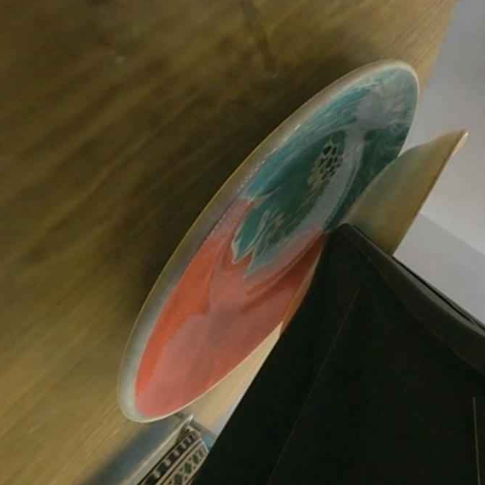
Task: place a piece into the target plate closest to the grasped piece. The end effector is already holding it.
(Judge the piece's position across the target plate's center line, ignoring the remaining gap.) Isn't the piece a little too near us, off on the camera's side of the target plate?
No

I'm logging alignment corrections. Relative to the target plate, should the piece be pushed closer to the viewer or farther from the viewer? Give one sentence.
It should be pushed closer to the viewer.

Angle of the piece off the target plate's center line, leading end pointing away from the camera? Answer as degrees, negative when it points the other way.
0

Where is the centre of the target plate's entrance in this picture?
[325, 232]

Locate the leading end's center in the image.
[351, 234]

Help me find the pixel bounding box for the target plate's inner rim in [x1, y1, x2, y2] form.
[143, 72, 414, 401]

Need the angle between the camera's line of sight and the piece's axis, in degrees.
83

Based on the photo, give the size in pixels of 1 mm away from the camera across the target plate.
0.3

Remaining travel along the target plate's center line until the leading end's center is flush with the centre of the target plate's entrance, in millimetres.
11.2 mm

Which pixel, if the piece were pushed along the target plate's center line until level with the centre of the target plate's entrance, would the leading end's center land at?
[339, 225]
